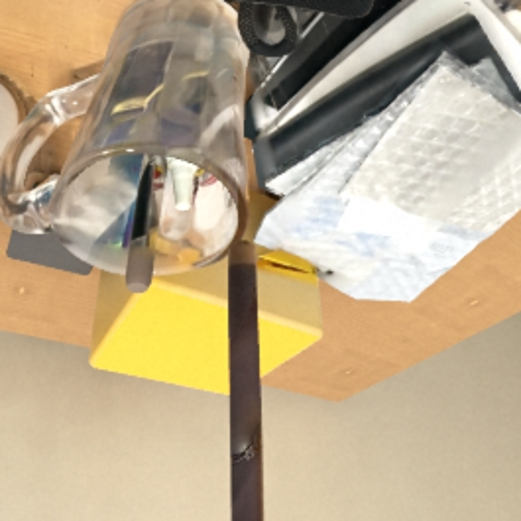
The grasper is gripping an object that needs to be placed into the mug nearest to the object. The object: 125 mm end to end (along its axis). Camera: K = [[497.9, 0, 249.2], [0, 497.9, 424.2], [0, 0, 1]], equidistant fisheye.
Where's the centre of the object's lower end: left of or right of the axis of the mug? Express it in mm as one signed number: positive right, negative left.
+31
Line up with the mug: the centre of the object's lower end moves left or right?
left
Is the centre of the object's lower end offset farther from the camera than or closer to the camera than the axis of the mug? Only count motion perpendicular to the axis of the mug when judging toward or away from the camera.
closer
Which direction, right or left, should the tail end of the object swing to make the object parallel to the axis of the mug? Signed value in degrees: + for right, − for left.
0
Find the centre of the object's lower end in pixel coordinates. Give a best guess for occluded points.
(242, 245)
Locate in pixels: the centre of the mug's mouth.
(147, 221)
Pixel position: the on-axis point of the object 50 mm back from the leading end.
(244, 407)
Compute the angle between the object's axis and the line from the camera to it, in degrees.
51°
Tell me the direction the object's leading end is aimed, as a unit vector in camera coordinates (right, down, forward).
[-0.02, -0.95, 0.31]
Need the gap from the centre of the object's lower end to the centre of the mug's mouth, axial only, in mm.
29 mm
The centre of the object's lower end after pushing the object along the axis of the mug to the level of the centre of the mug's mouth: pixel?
(240, 178)
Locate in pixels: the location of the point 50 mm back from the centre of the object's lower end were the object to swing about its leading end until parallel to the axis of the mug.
(246, 406)
